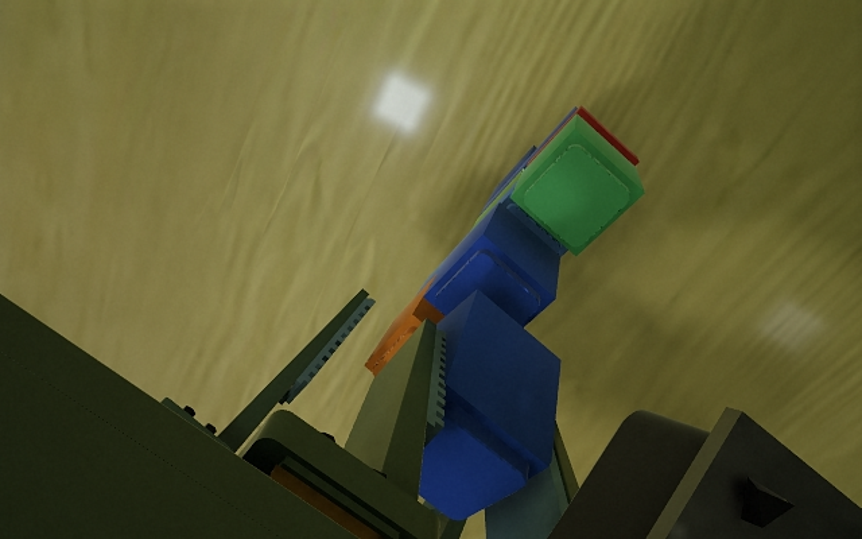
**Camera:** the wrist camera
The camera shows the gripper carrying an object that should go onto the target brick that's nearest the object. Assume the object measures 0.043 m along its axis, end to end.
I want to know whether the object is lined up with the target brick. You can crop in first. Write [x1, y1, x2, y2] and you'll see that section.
[220, 130, 620, 530]
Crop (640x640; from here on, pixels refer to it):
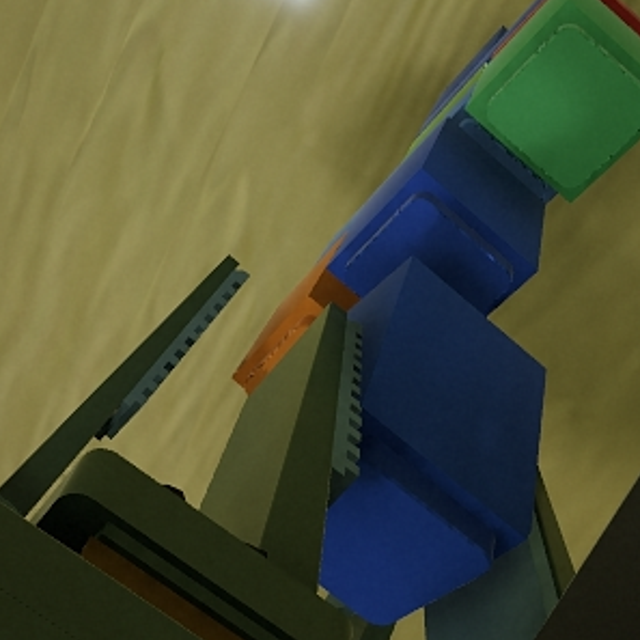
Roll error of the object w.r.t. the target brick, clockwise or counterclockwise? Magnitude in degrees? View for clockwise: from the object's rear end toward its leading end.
clockwise, 2°
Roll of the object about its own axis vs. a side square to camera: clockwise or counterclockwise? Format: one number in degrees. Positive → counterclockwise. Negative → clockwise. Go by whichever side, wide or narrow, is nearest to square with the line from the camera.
-30
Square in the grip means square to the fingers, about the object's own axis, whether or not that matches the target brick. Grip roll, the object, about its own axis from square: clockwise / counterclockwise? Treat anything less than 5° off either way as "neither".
neither
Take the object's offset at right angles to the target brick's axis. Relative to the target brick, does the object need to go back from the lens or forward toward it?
Forward toward the lens, 3 mm.
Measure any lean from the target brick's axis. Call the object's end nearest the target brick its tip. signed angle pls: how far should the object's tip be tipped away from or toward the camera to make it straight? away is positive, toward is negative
+8°
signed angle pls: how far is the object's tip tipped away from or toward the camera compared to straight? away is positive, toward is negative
-8°
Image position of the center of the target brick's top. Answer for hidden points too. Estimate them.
(424, 279)
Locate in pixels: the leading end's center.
(420, 358)
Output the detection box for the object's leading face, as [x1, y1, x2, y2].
[303, 254, 547, 450]
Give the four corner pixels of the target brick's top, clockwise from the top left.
(418, 191), (520, 281), (430, 360), (335, 277)
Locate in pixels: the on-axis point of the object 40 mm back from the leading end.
(373, 530)
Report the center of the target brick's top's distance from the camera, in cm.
18.7 cm
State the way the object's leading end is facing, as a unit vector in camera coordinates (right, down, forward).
[0.25, -0.51, 0.83]
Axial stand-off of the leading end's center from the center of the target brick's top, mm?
24 mm
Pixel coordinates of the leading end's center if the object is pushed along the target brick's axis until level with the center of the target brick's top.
(439, 300)
